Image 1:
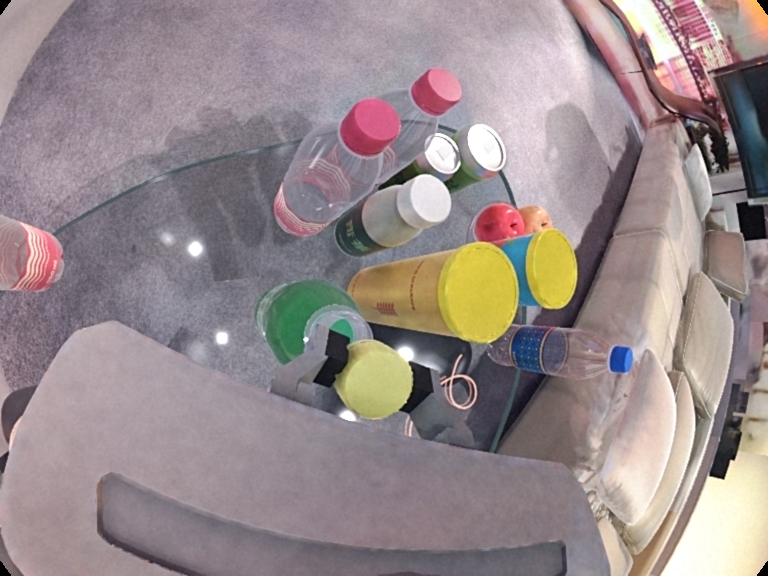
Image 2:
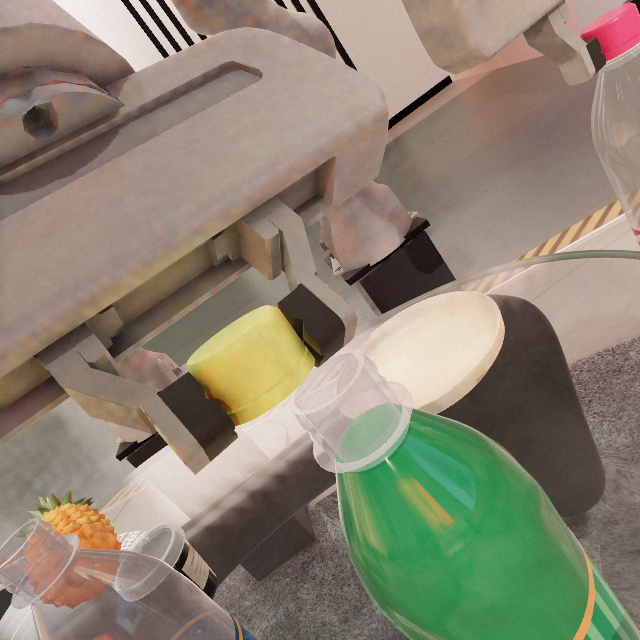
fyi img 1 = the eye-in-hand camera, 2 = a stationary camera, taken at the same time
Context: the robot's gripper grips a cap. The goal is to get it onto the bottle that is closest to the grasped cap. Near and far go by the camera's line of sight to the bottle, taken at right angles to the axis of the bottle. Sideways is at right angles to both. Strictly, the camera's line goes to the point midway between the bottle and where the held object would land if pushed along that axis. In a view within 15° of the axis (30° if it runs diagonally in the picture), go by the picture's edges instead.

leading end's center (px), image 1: (366, 373)
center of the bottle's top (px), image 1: (347, 341)
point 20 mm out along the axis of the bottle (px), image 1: (364, 348)
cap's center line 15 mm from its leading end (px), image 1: (376, 382)
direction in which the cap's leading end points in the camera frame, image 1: [-0.31, 0.00, 0.95]
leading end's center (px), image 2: (268, 389)
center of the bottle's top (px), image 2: (325, 380)
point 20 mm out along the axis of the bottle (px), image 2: (282, 326)
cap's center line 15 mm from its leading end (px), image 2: (237, 346)
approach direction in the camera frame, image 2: [0.58, 0.74, 0.34]
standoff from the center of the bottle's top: 6.2 mm
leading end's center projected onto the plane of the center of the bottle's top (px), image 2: (281, 404)
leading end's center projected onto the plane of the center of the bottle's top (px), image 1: (361, 370)

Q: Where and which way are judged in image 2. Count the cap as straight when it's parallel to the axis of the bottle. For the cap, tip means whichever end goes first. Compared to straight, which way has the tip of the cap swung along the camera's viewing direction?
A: Toward the camera

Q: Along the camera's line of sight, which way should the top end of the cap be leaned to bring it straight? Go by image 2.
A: Toward the camera

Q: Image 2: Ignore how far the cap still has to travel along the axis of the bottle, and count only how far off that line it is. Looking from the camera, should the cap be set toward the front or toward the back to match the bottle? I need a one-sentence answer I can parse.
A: It should be set toward the front.

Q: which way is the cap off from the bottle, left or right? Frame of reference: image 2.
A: left

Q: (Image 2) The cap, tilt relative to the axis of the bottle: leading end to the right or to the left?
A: left

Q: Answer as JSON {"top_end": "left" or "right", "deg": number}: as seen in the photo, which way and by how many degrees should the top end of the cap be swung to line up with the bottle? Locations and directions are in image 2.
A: {"top_end": "left", "deg": 5}

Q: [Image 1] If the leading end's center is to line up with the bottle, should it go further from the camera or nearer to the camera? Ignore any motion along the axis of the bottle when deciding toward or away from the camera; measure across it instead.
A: nearer

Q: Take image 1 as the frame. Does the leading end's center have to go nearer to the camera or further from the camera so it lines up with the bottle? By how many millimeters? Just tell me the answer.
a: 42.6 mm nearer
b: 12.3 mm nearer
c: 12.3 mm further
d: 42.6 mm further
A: b
